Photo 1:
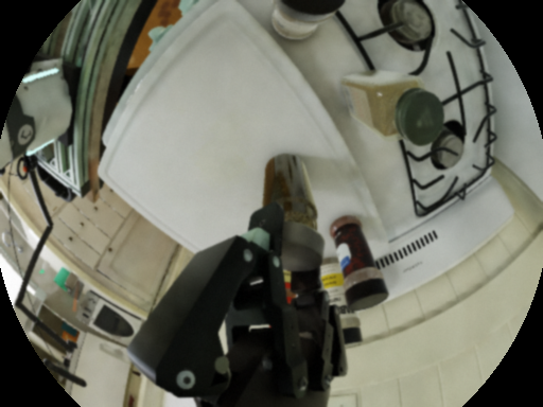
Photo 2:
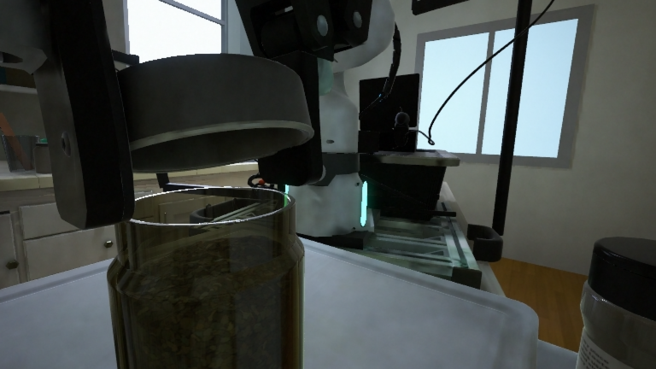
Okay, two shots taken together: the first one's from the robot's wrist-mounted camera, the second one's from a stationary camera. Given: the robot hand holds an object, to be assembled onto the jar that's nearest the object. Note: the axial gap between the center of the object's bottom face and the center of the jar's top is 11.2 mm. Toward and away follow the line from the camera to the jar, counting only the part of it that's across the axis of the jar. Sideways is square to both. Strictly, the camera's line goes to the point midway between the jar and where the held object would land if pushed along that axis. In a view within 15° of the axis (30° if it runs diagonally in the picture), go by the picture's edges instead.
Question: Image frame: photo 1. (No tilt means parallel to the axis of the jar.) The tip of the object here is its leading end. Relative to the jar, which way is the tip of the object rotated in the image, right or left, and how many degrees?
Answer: Right, 14 degrees
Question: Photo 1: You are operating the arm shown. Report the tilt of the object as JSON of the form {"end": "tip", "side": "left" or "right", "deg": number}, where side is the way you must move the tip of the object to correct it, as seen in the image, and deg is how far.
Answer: {"end": "tip", "side": "left", "deg": 14}
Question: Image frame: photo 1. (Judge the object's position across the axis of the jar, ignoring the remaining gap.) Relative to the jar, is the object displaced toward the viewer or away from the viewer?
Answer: Toward the viewer
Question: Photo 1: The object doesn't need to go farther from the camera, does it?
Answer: Yes, it does.
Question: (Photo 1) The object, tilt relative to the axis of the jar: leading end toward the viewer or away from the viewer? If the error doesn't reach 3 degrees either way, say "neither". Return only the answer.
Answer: Toward
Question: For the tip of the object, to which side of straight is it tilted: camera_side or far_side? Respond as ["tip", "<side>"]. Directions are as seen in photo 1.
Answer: ["tip", "camera_side"]
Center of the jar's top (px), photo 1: (291, 230)
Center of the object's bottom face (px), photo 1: (291, 240)
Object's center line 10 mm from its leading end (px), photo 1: (288, 253)
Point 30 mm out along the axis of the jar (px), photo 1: (293, 265)
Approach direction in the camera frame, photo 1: [0.01, -0.64, 0.77]
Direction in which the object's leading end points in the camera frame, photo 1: [0.23, -0.74, 0.63]
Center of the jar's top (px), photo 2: (213, 201)
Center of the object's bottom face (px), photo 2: (221, 154)
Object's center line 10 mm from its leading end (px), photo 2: (212, 112)
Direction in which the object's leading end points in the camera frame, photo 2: [0.21, 0.98, 0.00]
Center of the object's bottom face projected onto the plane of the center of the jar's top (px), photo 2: (223, 200)
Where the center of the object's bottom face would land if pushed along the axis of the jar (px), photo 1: (290, 228)
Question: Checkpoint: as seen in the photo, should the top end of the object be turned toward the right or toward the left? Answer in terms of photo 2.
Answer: right
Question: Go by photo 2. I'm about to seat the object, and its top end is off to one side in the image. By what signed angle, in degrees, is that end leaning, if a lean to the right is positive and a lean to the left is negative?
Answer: -9°
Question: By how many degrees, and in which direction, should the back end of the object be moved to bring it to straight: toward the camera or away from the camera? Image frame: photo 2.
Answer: 14°, toward the camera
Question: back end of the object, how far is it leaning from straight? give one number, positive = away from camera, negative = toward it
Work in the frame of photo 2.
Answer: +14°
